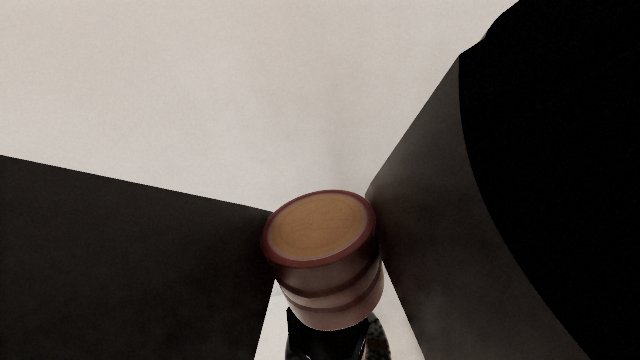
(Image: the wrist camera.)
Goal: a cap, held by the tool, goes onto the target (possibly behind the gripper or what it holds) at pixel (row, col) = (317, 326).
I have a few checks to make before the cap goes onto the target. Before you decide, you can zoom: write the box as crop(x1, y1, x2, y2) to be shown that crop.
crop(240, 150, 450, 360)
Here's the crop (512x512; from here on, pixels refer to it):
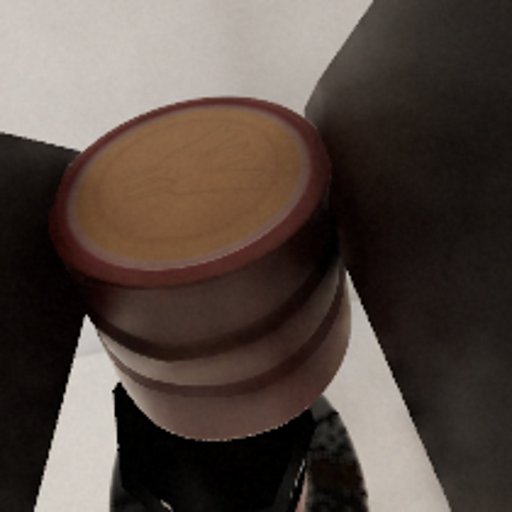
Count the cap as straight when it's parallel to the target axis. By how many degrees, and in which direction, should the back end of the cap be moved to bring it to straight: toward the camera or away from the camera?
19°, toward the camera
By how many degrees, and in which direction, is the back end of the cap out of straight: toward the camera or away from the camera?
19°, away from the camera
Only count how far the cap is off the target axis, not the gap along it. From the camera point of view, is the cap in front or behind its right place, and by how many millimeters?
Behind, 8.0 mm
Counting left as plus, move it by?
4.9 mm
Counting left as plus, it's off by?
-4.9 mm
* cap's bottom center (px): [228, 313]
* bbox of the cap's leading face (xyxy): [114, 226, 352, 447]
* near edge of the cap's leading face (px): [257, 444]
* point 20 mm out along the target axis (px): [195, 361]
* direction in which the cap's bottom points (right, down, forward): [0.23, 0.87, 0.43]
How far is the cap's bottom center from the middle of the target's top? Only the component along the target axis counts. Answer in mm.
Unclear from nearly end-on: about 1 to 12 mm. A side view would help.
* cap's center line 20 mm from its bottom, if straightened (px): [218, 242]
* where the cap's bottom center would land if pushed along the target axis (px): [231, 334]
